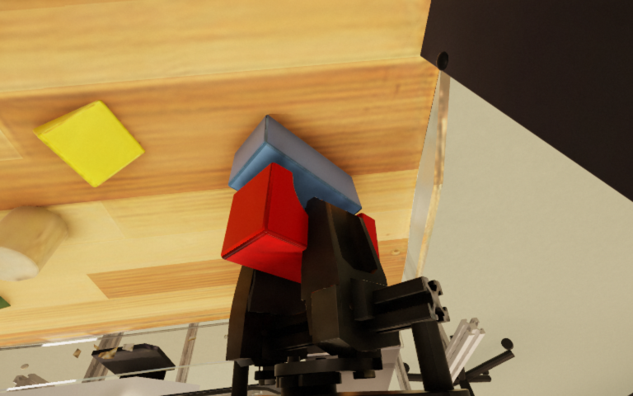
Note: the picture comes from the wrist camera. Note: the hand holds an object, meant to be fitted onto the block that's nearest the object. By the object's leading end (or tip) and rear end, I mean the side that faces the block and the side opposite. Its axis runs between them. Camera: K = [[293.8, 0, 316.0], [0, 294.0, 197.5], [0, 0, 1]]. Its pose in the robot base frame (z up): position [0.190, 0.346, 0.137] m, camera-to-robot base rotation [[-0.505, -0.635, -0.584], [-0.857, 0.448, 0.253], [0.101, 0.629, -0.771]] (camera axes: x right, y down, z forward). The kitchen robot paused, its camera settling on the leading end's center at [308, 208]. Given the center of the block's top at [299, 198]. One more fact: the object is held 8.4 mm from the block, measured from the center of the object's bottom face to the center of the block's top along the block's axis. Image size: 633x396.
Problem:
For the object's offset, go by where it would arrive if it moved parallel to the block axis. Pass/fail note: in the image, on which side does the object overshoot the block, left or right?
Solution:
Right
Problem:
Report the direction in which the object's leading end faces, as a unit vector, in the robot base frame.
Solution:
[0.17, -0.23, -0.96]
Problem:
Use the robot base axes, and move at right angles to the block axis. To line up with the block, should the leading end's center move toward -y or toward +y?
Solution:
+y
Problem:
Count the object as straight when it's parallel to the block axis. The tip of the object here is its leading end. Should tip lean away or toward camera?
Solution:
away
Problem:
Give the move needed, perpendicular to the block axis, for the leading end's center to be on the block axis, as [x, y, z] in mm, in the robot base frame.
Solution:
[1.2, 3.6, 0.0]
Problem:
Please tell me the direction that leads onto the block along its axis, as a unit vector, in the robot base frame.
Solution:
[0.00, 0.00, -1.00]
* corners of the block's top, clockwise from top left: [264, 140], [364, 208], [324, 241], [226, 186]
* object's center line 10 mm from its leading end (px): [307, 227]
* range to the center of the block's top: 14.0 cm
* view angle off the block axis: 39.2 degrees
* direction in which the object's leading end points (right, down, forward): [0.01, -0.81, 0.58]
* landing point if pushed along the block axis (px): [307, 196]
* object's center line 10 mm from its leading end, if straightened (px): [310, 223]
